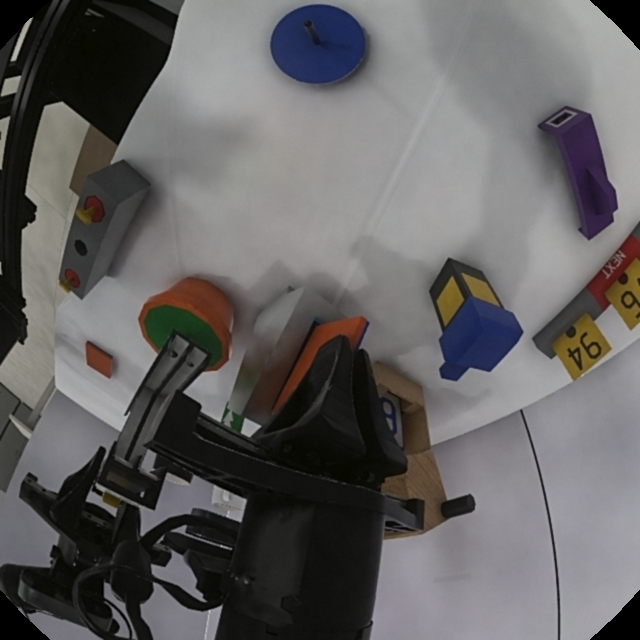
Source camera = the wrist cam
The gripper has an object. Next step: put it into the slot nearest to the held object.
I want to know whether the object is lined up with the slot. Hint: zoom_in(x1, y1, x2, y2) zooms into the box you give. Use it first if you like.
zoom_in(200, 290, 380, 470)
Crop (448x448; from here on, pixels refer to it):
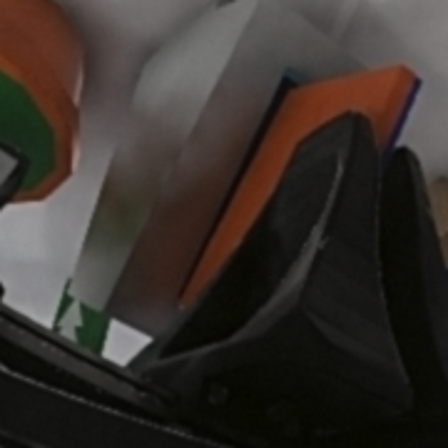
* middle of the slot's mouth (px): (244, 189)
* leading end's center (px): (246, 199)
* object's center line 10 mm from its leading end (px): (264, 199)
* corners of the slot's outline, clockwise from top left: (284, 74), (306, 89), (203, 311), (177, 298)
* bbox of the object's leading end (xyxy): [175, 87, 309, 318]
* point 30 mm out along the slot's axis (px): (305, 189)
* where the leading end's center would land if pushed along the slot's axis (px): (245, 199)
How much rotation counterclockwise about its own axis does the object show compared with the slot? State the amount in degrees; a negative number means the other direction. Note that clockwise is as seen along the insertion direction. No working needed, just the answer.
-2
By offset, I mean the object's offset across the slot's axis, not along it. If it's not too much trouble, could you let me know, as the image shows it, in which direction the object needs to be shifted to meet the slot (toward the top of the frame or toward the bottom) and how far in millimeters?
Toward the top of the frame, 3 mm
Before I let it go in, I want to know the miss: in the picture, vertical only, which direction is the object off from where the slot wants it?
Down
